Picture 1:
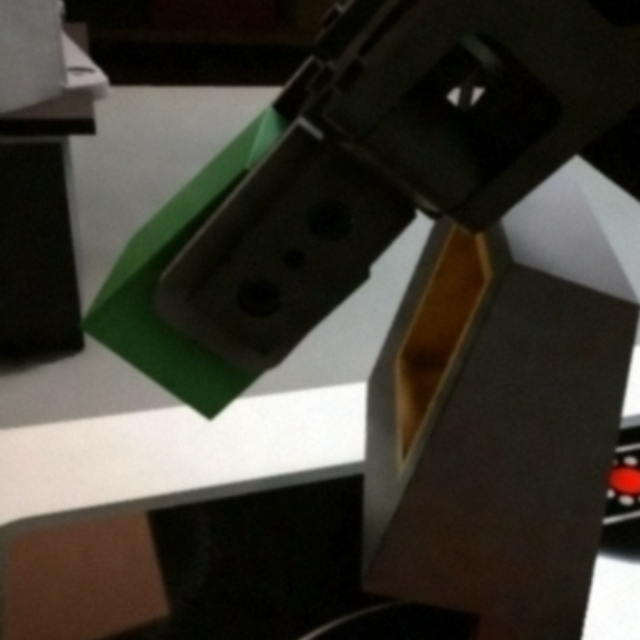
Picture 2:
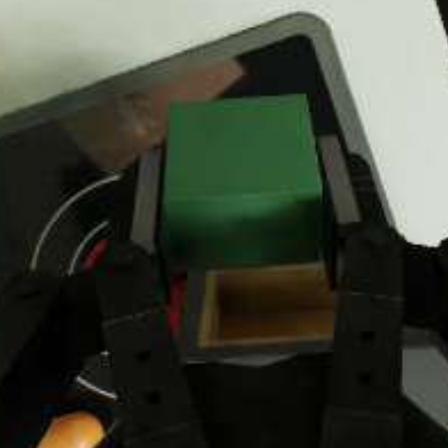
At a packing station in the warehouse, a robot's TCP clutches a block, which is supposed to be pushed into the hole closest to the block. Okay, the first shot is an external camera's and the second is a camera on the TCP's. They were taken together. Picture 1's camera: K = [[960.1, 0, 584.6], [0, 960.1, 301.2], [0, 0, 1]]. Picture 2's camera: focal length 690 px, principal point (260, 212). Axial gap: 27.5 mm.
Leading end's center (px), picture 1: (297, 302)
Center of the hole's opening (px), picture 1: (436, 324)
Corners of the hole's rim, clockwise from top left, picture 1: (467, 199), (484, 281), (402, 463), (399, 357)
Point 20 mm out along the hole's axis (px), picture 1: (339, 294)
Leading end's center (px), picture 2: (245, 214)
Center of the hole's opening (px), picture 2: (280, 300)
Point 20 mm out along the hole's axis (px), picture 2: (277, 237)
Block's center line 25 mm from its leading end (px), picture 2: (240, 145)
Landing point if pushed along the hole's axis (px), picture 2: (251, 301)
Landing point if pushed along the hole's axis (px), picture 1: (438, 345)
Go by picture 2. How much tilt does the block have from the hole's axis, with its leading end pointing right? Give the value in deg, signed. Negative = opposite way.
0
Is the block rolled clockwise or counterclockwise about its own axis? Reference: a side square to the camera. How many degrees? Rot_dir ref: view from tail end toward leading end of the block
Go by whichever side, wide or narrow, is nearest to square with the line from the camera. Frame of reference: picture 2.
Clockwise, 1°
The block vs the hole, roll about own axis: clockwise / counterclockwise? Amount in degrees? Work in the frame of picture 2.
Counterclockwise, 1°
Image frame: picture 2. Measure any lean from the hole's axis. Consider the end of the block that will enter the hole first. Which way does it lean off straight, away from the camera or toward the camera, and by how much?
Away from the camera, 25°
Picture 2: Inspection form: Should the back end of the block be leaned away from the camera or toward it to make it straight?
The back end should be leaned 25° away from the camera.
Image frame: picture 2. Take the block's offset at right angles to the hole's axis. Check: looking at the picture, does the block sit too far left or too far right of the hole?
Too far left
